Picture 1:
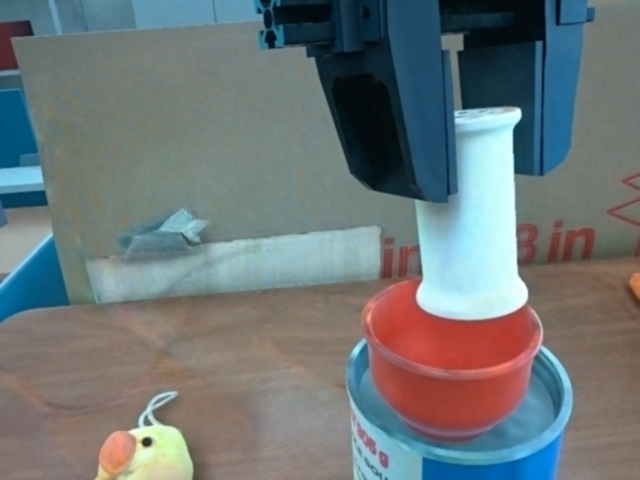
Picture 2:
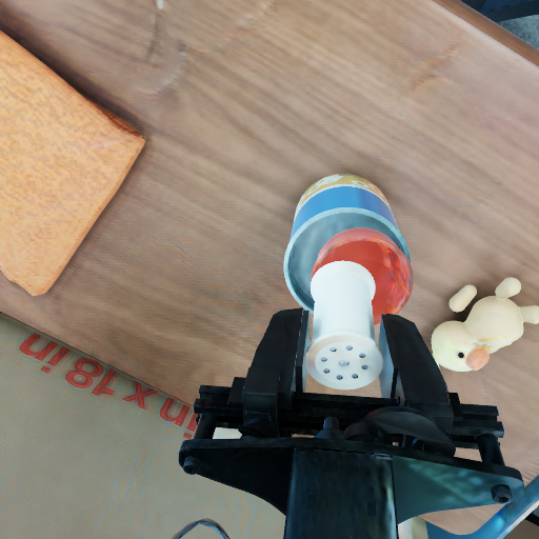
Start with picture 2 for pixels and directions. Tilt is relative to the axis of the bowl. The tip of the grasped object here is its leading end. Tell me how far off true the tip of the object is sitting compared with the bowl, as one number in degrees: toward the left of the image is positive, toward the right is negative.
-2°
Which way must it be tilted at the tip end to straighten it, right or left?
left
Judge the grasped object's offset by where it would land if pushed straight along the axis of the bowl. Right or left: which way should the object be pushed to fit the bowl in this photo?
It should be pushed to the right.
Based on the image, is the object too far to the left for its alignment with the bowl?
Yes
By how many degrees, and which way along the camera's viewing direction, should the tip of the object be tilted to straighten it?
9° away from the camera
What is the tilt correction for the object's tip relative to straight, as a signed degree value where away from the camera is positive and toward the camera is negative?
+9°
